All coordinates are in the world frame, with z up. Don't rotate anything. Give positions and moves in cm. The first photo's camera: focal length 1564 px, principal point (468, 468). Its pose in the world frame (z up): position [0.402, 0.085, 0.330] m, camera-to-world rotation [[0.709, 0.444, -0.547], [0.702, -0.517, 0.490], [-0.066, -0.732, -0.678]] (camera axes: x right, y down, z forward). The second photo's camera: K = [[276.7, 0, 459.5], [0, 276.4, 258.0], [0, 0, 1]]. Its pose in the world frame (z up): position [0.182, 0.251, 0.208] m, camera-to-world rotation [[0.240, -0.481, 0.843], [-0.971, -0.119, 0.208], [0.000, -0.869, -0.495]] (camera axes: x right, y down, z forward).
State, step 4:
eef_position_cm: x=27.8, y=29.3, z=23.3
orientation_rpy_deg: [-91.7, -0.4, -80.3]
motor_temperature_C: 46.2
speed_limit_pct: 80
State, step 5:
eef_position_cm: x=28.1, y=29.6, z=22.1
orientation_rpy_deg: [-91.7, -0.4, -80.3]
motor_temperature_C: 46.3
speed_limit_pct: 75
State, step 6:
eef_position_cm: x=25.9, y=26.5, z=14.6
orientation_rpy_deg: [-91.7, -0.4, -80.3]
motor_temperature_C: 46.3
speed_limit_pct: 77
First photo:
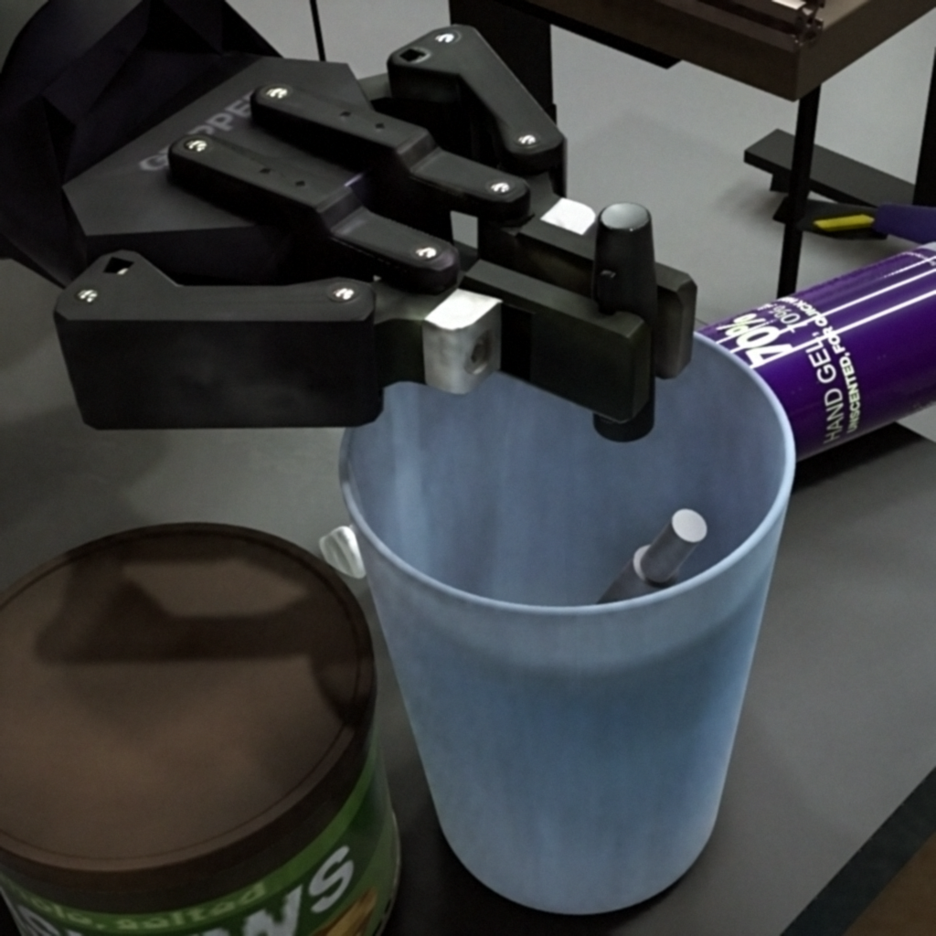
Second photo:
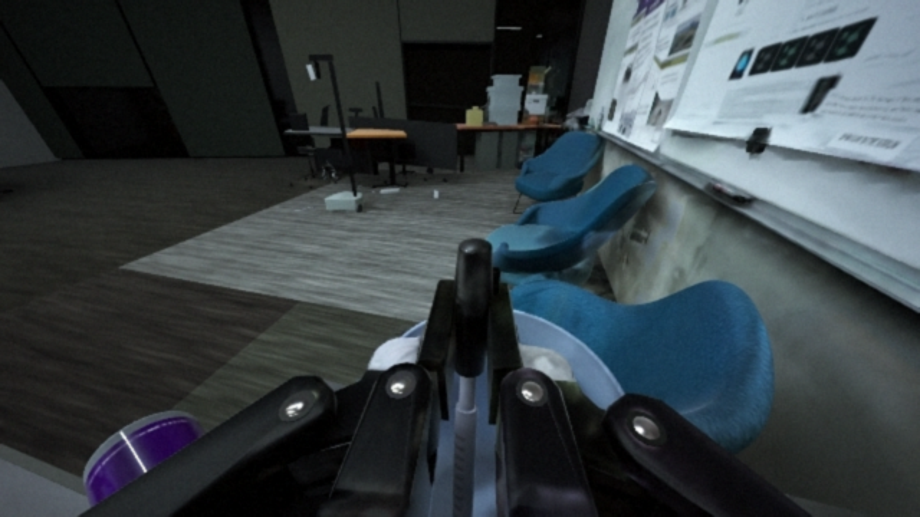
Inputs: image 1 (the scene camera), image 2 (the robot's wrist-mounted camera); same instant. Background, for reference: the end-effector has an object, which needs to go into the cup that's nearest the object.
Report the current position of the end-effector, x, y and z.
x=25.9, y=26.5, z=14.6
